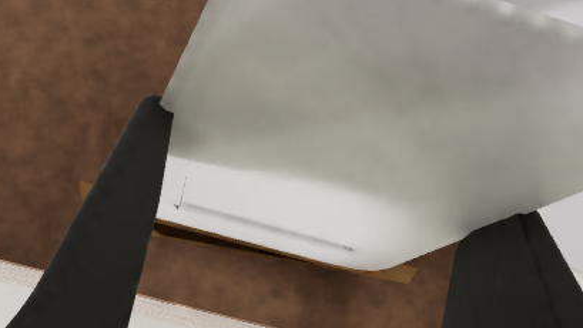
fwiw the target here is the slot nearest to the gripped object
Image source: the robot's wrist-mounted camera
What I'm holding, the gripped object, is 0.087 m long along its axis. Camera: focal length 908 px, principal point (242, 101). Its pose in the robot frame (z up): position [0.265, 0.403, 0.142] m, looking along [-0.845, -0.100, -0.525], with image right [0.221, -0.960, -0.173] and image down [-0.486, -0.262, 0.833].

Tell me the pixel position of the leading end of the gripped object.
(245, 240)
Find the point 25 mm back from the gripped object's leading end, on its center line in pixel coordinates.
(291, 206)
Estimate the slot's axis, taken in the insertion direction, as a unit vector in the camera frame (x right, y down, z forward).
[-0.18, 0.30, 0.94]
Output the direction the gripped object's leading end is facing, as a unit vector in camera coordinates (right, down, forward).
[-0.24, 0.32, 0.92]
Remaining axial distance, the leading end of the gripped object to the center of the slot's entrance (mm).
Hard to tell when looking along the axis: roughly 0 to 15 mm. A side view would help.
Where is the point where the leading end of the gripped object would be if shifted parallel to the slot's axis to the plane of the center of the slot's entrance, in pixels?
(237, 247)
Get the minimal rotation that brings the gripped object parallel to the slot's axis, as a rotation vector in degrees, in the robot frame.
[-1, -2, 3]
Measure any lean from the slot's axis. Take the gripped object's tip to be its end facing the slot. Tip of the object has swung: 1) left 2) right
1
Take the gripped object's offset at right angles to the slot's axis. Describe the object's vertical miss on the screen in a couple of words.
Too far down
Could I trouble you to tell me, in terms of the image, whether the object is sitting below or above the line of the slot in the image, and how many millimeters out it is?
Below, 0.9 mm
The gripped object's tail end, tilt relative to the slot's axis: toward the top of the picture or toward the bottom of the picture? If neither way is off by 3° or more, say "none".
none
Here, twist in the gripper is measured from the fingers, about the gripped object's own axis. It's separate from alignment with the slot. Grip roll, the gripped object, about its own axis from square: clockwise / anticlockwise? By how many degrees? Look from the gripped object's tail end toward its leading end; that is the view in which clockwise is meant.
0°
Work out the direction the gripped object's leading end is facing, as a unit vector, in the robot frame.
[-0.98, 0.05, -0.17]
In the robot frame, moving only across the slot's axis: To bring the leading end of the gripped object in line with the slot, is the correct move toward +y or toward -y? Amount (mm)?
1.5 mm -y
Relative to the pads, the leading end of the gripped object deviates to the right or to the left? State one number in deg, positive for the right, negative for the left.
0
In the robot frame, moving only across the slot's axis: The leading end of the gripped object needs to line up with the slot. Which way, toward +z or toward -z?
-z
